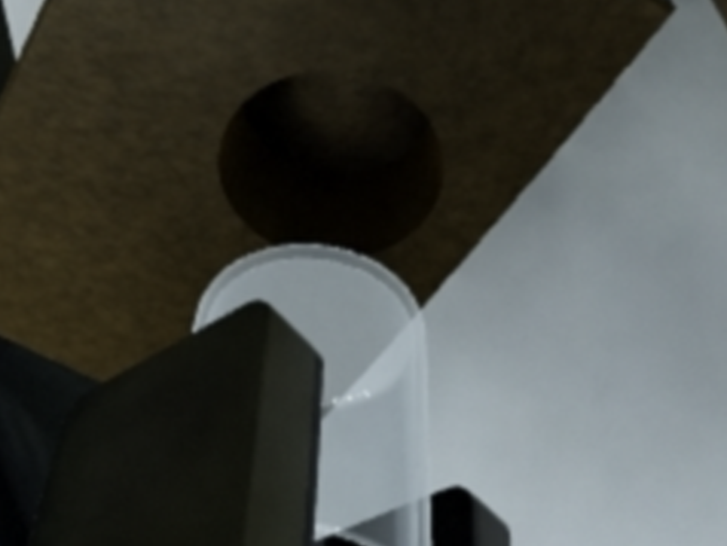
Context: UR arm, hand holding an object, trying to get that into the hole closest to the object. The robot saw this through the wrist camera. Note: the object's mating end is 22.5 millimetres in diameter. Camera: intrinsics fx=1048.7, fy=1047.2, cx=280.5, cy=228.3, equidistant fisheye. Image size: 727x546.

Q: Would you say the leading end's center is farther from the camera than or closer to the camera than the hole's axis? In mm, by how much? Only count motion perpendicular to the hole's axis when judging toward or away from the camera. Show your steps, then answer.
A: Leading end at [310, 328], hole at [330, 170]
Gap along the axis ≈ 24.2 mm
Pushed straight in, it lands at [324, 185]
Its miss has a component of 15.4 px farther from the camera
Scale that way ≈ 7.24 px/mm
Offset = 15.4 / 7.24 = 2.1 mm
Answer: 2.1 mm farther
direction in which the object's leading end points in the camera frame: [0.09, -0.61, 0.78]
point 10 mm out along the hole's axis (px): [325, 223]
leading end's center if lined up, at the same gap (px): [317, 312]
